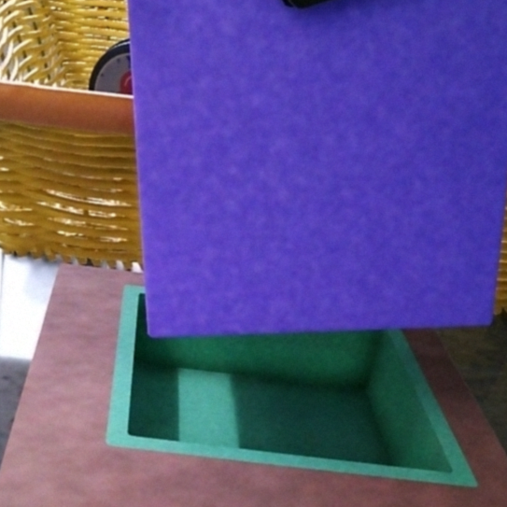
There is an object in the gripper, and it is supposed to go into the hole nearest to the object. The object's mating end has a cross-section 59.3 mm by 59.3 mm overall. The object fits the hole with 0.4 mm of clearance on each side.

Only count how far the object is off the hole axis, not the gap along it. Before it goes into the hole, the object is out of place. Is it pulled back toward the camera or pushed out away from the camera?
Pushed out

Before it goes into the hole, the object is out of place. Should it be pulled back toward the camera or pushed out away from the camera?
Pulled back

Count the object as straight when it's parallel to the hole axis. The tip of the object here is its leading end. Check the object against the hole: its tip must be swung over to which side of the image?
Left

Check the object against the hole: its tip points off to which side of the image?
Right
